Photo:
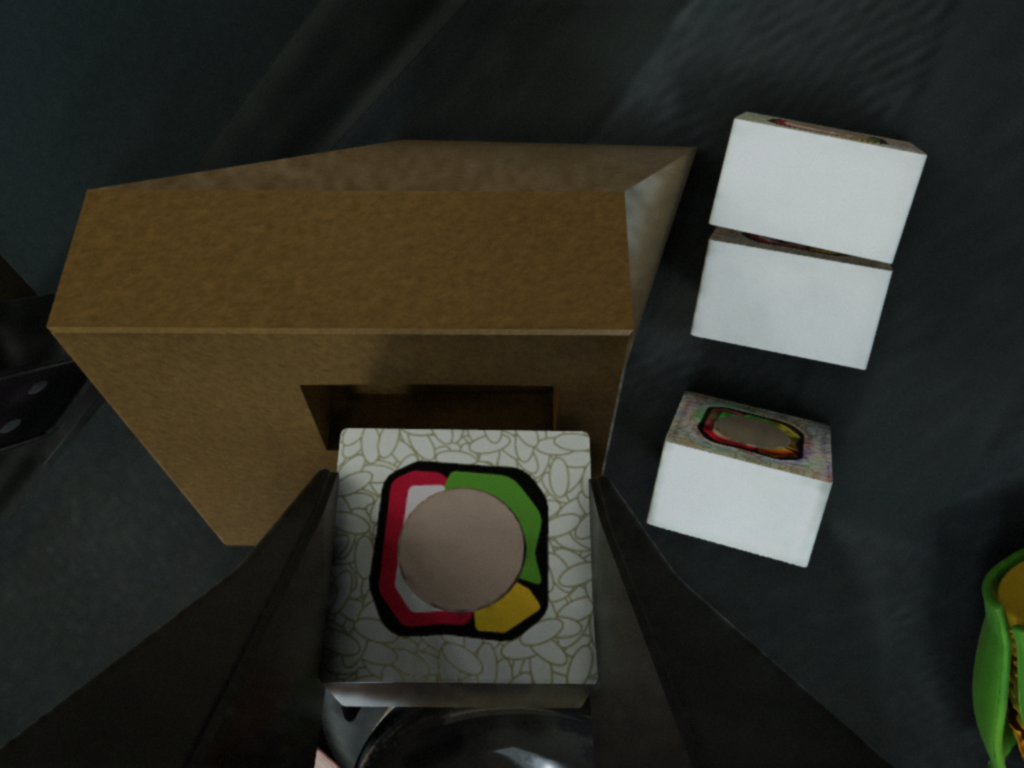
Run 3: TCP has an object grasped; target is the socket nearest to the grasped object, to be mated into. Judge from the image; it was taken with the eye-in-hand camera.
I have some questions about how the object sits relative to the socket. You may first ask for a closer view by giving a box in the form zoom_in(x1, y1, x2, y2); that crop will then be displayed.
zoom_in(170, 218, 720, 768)
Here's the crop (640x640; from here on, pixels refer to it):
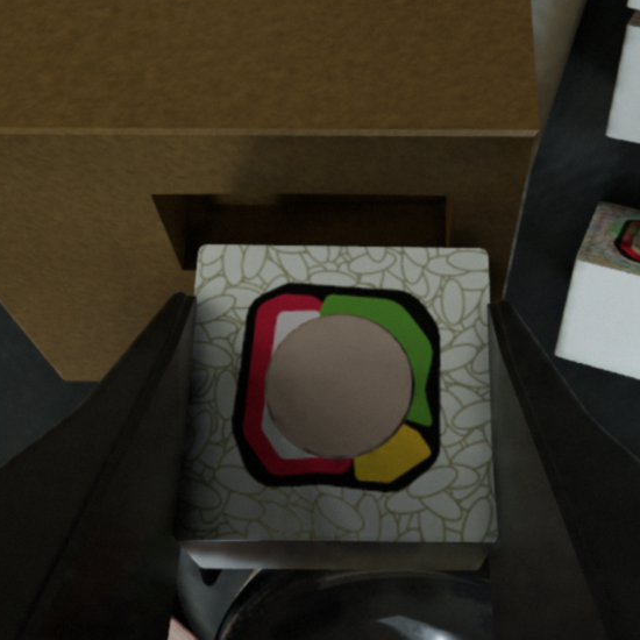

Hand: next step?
Move the object 5 mm to the left and 2 mm nearer to the camera. Then slide it straight in.

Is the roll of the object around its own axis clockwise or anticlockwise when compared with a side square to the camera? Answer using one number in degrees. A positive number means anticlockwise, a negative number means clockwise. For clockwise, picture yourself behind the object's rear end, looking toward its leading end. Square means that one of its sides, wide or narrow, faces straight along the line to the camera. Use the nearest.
2

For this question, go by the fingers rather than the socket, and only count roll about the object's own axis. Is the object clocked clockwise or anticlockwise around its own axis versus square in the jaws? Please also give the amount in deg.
Anticlockwise, 1 degree

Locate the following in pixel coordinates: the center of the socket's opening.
(308, 235)

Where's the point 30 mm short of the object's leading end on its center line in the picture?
(338, 503)

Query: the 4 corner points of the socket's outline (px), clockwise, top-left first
(149, 192), (453, 194), (446, 272), (182, 271)

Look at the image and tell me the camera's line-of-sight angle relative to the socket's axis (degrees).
63 degrees

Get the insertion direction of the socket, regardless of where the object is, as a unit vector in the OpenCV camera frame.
[0.01, -0.87, 0.49]

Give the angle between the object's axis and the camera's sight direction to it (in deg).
67 degrees

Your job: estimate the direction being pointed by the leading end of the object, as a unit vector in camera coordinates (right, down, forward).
[0.00, -0.89, 0.46]

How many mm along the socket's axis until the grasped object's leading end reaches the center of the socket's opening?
5 mm

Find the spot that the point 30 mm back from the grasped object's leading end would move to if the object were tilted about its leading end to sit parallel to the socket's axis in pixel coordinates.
(337, 501)

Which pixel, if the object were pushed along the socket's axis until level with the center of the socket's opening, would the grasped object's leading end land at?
(346, 242)
